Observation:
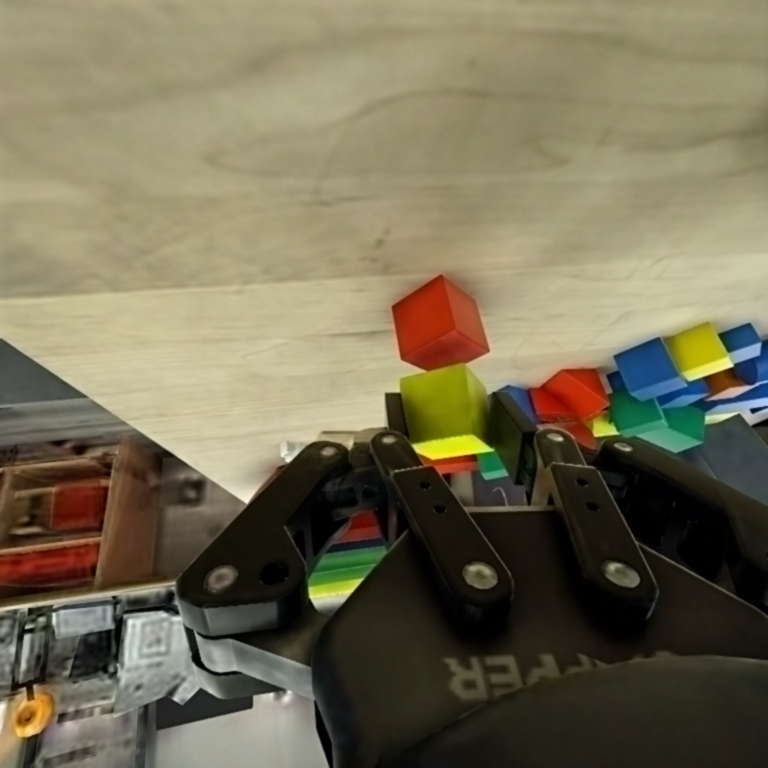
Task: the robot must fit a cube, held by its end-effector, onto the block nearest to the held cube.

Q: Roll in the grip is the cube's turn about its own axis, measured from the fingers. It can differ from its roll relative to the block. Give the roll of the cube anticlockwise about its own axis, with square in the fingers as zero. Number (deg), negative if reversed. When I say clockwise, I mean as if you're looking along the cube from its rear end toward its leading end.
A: 31
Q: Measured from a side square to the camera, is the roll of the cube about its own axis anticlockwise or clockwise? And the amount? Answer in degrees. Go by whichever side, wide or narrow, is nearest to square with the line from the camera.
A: Anticlockwise, 20°
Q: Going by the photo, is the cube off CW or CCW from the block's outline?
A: It's off 12° CW.
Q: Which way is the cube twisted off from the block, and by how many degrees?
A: Clockwise, 12°
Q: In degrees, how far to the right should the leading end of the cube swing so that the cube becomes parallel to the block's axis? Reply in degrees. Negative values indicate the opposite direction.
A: -7
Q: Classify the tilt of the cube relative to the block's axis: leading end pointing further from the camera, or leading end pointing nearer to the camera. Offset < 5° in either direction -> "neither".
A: neither
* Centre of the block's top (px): [446, 356]
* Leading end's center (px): [444, 382]
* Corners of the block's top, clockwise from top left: [399, 360], [456, 330], [491, 352], [438, 377]
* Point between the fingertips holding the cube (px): [444, 411]
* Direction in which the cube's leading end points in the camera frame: [-0.02, -0.92, 0.40]
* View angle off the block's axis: 63°
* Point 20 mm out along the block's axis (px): [455, 397]
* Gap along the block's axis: 12 mm
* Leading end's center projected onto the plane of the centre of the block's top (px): [438, 358]
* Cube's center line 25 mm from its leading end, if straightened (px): [456, 437]
